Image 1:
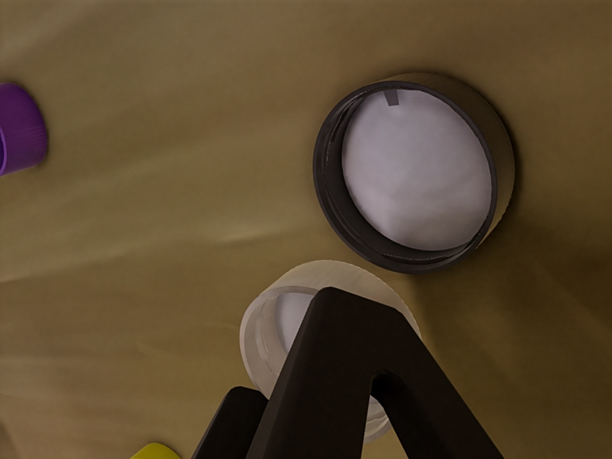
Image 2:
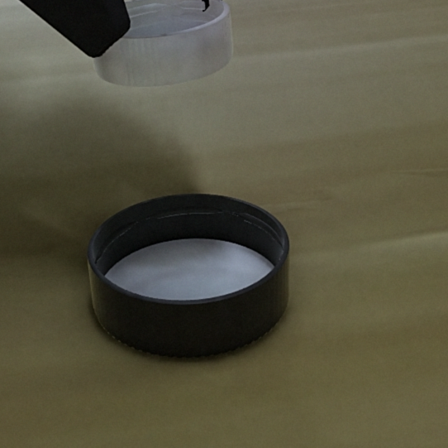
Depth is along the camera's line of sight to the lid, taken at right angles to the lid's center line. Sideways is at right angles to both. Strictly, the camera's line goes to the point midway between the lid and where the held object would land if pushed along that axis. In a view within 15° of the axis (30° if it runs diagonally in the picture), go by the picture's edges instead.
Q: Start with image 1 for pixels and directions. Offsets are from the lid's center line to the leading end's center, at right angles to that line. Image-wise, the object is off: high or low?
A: Low

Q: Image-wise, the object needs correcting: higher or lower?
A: Higher

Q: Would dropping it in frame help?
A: No

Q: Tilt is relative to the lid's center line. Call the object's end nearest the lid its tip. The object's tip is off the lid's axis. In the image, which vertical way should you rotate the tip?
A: Down
